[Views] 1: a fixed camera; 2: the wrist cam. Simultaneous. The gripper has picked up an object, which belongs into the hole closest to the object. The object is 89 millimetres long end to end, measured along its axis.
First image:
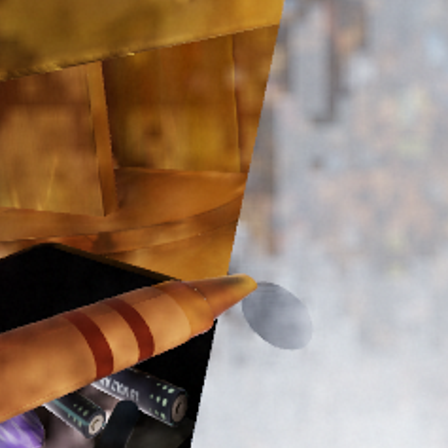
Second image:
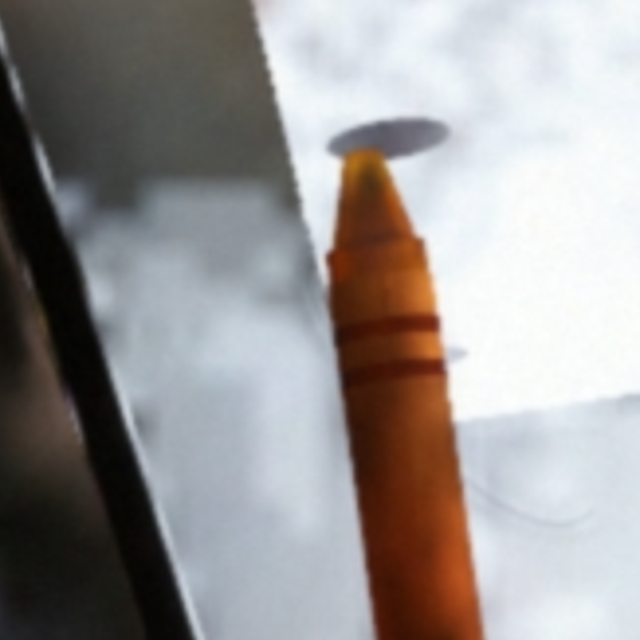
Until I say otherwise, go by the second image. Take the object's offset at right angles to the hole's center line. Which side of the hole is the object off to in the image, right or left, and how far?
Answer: Left, 3.1 mm
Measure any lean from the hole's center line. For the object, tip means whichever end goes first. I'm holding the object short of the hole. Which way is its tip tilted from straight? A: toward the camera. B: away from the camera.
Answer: A
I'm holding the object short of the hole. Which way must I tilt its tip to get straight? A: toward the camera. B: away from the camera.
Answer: B
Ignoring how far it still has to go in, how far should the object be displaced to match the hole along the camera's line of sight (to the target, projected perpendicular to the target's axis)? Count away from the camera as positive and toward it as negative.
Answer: +3.8 mm
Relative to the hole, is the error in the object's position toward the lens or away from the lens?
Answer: Toward the lens
